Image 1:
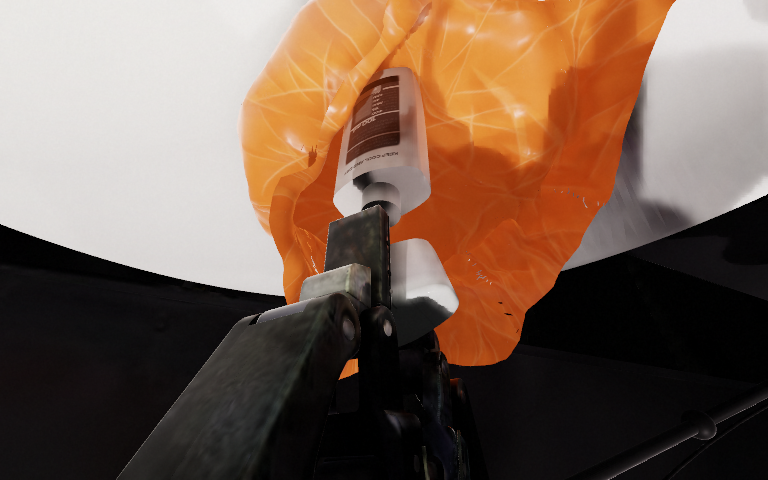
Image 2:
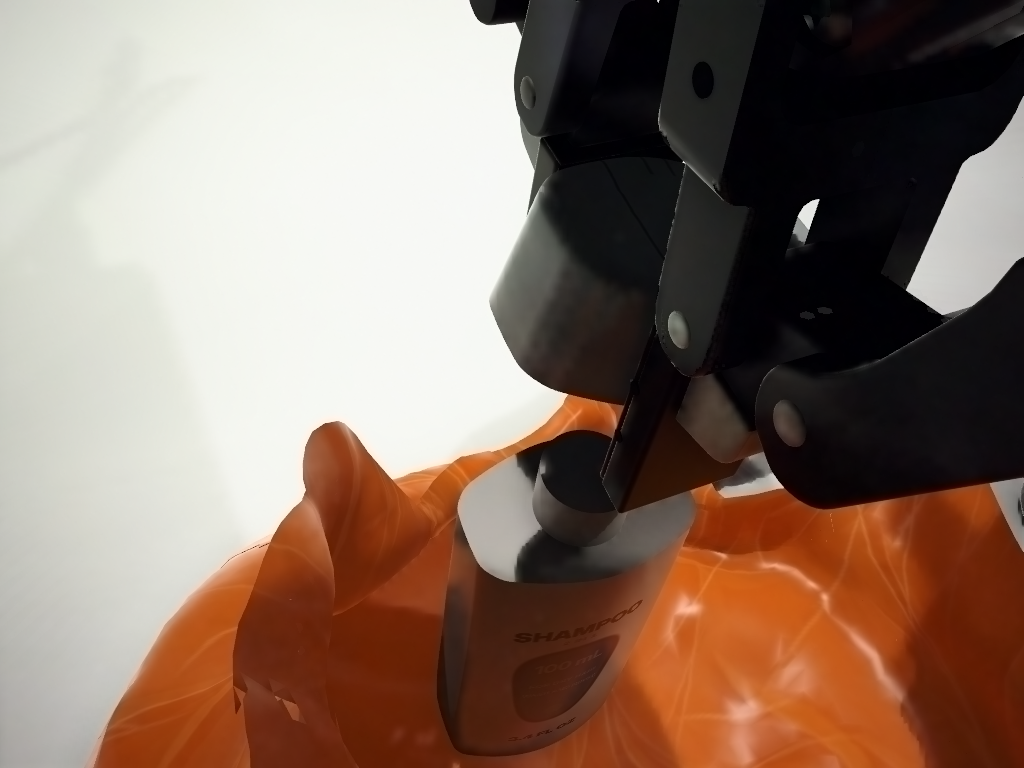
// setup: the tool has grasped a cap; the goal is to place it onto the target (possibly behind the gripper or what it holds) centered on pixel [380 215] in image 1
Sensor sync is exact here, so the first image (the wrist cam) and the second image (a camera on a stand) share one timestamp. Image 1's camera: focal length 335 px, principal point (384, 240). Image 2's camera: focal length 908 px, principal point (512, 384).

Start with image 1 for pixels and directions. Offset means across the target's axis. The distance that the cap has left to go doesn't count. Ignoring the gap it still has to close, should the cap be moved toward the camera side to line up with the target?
No

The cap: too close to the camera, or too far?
Too close

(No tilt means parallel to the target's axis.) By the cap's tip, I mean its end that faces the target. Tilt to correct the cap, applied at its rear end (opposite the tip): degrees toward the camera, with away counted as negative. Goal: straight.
-5°

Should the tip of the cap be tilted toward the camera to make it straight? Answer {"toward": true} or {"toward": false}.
{"toward": true}

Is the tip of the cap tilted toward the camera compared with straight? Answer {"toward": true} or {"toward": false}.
{"toward": false}

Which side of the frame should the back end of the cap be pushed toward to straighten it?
Left

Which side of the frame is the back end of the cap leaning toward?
Right
